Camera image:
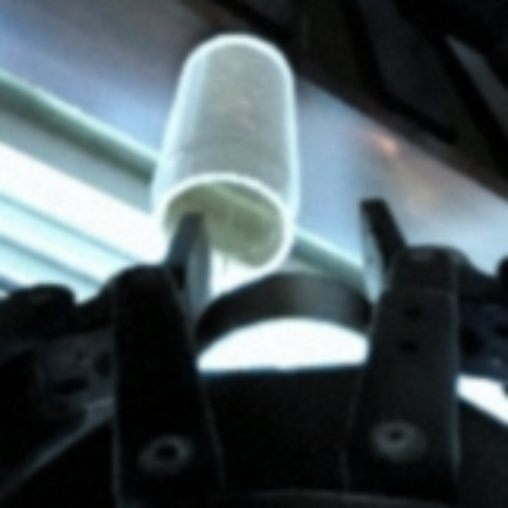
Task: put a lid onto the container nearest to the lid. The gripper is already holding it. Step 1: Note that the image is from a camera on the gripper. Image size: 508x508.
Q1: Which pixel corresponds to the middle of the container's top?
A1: (222, 231)
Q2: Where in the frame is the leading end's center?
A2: (290, 346)
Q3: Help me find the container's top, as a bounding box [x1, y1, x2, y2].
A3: [151, 174, 292, 282]
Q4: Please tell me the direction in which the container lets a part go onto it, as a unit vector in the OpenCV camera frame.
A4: [0.01, -0.48, 0.87]
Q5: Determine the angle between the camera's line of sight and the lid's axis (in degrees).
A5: 47 degrees
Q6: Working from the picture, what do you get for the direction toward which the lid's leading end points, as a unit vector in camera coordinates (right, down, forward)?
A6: [0.01, -0.44, 0.90]
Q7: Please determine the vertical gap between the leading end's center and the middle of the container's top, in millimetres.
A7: 34.9 mm
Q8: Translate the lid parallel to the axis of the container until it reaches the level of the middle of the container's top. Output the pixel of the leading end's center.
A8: (286, 240)
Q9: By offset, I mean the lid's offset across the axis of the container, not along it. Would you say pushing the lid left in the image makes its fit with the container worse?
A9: No
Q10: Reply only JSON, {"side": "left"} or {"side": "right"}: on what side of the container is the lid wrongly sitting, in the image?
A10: {"side": "right"}
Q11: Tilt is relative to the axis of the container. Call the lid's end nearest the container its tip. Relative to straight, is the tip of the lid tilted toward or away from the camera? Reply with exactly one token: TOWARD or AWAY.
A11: AWAY
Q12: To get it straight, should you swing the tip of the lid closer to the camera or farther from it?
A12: closer
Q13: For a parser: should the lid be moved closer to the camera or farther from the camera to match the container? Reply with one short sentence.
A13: It should be moved closer to the camera.
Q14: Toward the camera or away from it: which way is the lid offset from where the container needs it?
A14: Away
